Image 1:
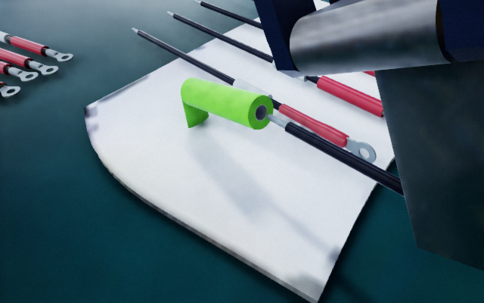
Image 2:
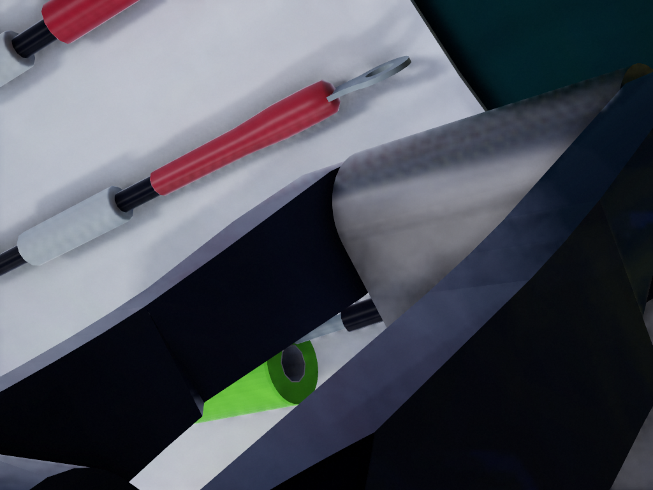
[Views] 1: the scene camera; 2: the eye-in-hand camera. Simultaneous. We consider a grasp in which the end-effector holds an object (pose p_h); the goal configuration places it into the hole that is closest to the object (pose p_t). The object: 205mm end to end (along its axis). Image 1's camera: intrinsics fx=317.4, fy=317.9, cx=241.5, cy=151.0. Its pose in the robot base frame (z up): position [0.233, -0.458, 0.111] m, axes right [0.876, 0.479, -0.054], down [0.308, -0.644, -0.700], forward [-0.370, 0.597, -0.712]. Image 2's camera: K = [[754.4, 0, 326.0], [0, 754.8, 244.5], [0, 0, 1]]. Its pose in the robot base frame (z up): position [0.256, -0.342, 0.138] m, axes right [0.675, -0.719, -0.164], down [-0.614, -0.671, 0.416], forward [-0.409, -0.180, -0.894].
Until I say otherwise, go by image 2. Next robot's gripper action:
Swing the object's tail end 4 degrees down in the image and 9 degrees toward the camera, pivoting on its leading end. Move the object 4.1 mm down in the image and 1.2 mm toward the camera. Then push it straight in.
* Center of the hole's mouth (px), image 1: [261, 112]
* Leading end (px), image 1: [268, 116]
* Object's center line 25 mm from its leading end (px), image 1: [321, 144]
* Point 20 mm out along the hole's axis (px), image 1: [302, 125]
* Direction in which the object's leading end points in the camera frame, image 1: [-0.67, -0.45, 0.59]
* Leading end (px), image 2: [294, 337]
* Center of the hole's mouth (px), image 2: [293, 363]
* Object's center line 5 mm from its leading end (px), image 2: [320, 328]
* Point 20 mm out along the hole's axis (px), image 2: [396, 340]
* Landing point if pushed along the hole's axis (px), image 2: [292, 338]
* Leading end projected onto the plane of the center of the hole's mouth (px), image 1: [267, 116]

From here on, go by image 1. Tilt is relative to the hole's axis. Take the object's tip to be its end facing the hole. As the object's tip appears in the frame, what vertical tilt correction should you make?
Tip tilted down

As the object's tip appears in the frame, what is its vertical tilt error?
Tip tilted up

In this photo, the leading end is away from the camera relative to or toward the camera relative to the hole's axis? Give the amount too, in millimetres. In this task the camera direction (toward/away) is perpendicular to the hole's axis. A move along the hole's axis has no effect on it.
4.2 mm away

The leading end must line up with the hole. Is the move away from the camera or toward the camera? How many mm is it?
4.2 mm toward
